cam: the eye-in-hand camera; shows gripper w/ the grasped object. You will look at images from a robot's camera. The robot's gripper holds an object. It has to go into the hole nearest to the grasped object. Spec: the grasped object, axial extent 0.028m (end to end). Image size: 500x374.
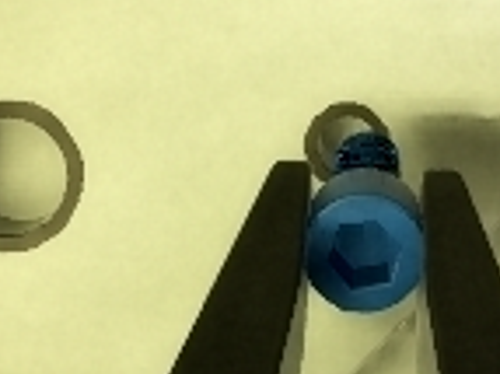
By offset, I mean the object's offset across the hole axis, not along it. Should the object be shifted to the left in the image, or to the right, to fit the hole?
It should be shifted to the left.
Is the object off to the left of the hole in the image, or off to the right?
It's off to the right.
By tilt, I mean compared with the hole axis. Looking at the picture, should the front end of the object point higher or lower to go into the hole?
lower
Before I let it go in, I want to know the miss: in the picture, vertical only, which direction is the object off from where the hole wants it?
Up
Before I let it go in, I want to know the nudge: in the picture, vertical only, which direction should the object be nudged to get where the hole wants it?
Down
